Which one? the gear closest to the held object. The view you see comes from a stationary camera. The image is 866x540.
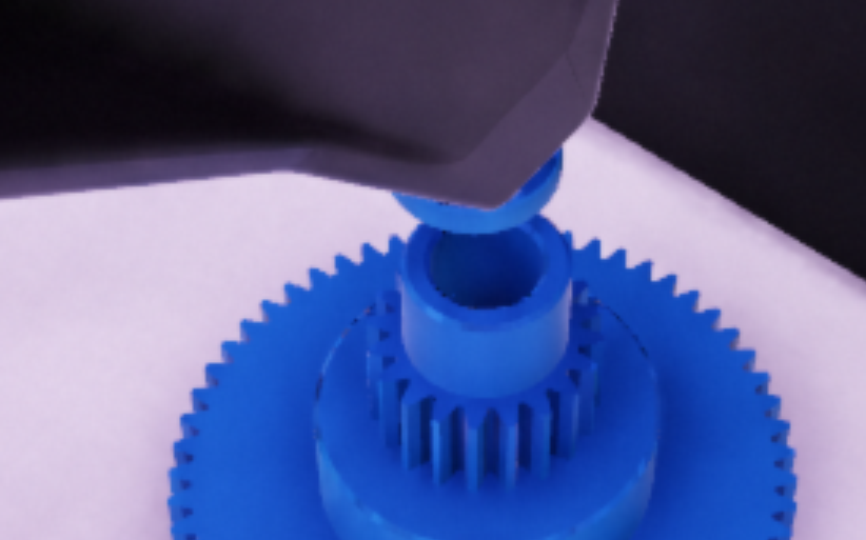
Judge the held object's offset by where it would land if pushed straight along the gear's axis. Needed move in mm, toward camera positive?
-3.1 mm
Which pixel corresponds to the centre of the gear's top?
(486, 260)
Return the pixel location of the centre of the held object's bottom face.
(473, 168)
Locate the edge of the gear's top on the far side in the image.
(487, 194)
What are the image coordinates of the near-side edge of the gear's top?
(486, 329)
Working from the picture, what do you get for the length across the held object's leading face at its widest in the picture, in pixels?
178
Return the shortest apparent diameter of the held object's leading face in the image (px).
135
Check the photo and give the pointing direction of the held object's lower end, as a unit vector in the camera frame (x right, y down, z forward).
[-0.09, 0.67, 0.74]
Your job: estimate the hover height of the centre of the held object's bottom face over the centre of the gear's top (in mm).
15.8
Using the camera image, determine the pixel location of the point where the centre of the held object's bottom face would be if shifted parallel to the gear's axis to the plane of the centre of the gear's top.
(472, 287)
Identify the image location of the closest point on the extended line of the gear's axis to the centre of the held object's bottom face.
(488, 140)
